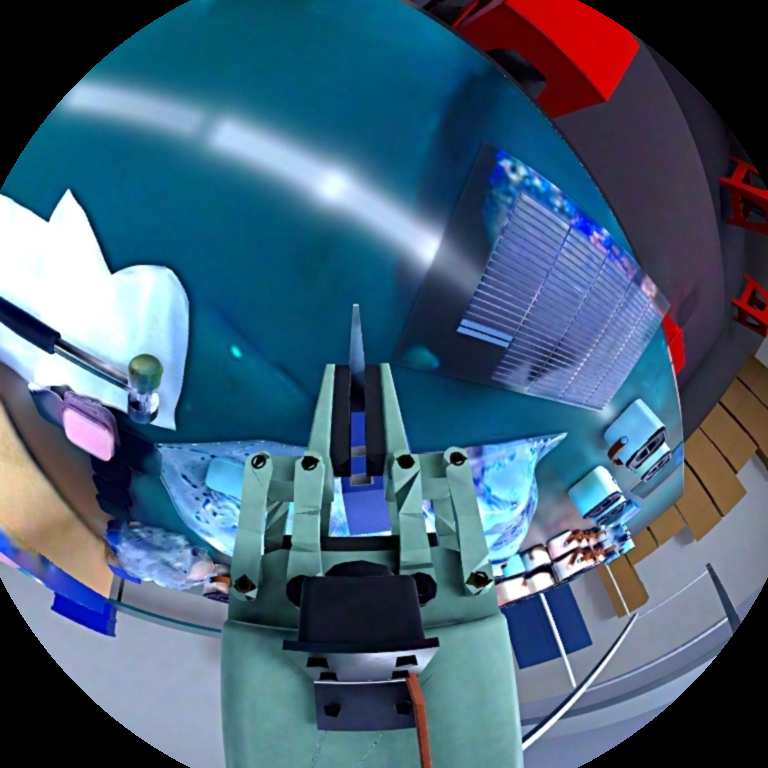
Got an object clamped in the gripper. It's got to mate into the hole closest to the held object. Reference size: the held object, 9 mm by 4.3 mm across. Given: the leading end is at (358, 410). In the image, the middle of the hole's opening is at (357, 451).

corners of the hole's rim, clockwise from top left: (347, 448), (366, 446), (368, 455), (348, 457)
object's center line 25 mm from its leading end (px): (357, 373)
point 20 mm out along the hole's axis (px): (356, 429)
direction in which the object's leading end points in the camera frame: [-0.03, 0.79, 0.61]
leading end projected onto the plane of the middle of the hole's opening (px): (360, 449)

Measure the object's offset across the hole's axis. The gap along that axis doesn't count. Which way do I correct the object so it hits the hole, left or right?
left

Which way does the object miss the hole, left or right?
right

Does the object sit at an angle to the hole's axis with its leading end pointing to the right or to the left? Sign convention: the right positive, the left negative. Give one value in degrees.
-1

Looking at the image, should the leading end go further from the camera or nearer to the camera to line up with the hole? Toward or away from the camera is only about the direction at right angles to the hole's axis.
nearer

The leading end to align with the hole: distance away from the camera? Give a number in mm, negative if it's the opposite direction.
-1.7

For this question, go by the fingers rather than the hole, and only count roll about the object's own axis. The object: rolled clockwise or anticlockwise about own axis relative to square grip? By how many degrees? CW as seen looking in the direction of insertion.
anticlockwise, 1 deg
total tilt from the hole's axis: 1 deg
